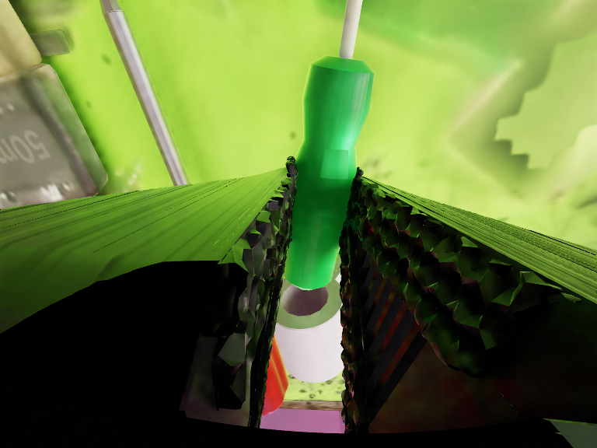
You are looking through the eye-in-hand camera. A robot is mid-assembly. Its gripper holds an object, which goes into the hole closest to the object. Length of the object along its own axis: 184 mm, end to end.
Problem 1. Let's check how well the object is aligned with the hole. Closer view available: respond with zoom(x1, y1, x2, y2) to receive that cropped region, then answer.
zoom(60, 100, 370, 410)
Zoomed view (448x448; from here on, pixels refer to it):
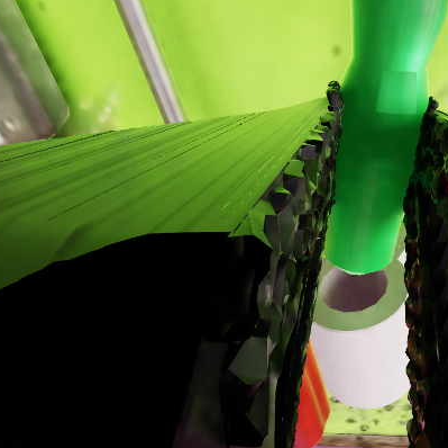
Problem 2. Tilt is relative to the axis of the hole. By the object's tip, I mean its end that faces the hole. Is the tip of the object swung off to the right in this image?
No.
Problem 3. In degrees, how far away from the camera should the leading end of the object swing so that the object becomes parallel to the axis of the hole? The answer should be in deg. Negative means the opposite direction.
-3.6
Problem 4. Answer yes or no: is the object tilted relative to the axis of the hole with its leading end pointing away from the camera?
Yes
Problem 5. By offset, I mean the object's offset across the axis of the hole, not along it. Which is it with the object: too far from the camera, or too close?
Too close to the camera, 7.0 mm.
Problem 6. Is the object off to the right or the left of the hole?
It's off to the right.
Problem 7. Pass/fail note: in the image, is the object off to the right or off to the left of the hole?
Off to the right
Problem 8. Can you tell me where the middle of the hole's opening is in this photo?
(353, 284)
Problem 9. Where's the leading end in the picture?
(355, 258)
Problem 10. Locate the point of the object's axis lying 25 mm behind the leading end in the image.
(369, 175)
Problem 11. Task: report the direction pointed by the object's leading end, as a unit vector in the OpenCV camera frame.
[-0.11, 0.83, 0.54]
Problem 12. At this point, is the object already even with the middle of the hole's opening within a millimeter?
No
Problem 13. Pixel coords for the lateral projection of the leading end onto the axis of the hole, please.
(344, 242)
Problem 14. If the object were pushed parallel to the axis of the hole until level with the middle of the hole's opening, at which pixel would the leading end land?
(363, 301)
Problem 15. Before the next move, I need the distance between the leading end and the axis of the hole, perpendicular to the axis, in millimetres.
7.3
